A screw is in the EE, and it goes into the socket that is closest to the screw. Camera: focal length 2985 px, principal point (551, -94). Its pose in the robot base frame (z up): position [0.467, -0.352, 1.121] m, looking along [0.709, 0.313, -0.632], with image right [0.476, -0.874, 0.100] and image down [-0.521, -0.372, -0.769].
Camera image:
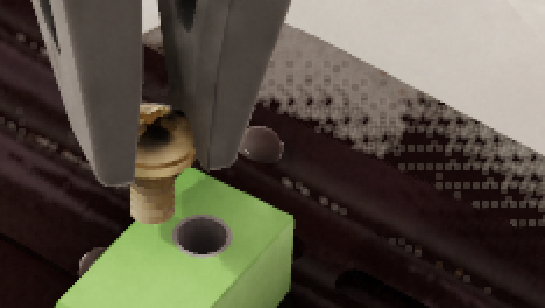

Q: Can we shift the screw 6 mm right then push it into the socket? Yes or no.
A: No. Swing the screw's top 6.8 degrees toward the camera, pivoting on its leading end. Then make that move, and push it straight in.
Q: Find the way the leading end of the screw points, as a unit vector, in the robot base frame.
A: [-0.09, -0.08, -0.99]
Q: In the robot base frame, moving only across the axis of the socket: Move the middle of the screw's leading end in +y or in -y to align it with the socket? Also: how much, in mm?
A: -y, 5 mm
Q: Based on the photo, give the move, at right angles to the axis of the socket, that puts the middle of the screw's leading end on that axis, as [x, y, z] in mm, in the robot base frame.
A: [2.6, -5.0, 0.0]
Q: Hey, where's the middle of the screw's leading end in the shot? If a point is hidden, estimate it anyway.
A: (152, 213)
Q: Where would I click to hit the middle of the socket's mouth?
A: (202, 235)
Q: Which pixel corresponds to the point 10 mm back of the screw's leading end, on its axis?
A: (152, 142)
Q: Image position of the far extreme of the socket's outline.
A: (202, 217)
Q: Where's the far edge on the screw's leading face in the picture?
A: (153, 199)
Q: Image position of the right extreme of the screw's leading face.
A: (175, 213)
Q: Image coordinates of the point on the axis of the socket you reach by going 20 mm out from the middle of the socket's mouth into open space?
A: (207, 106)
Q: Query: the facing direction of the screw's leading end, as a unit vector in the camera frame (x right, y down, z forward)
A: [-0.07, 0.84, 0.54]
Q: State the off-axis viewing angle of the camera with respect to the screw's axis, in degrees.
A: 51.2 degrees
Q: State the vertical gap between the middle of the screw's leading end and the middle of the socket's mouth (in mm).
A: 3 mm
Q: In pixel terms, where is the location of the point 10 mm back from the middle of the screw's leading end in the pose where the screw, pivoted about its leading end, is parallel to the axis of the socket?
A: (154, 149)
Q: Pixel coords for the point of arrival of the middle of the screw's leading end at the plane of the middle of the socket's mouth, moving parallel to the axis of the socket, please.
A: (152, 231)
